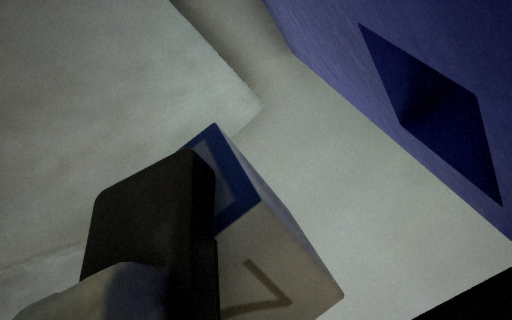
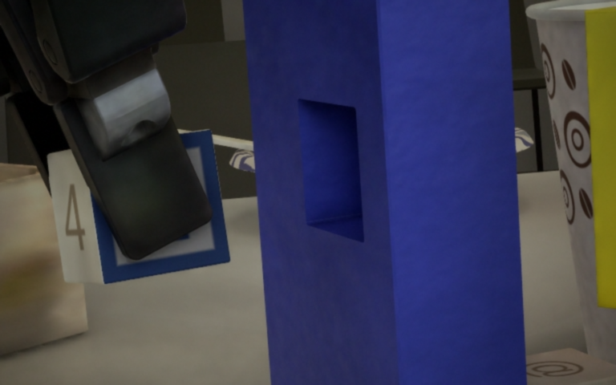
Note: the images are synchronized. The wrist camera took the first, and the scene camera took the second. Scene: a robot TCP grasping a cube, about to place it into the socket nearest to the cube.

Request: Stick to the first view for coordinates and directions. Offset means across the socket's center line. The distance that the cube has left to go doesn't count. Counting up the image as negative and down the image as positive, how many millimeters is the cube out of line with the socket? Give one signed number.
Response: -4 mm
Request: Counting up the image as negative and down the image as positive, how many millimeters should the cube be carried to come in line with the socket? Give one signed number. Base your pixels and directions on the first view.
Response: +4 mm
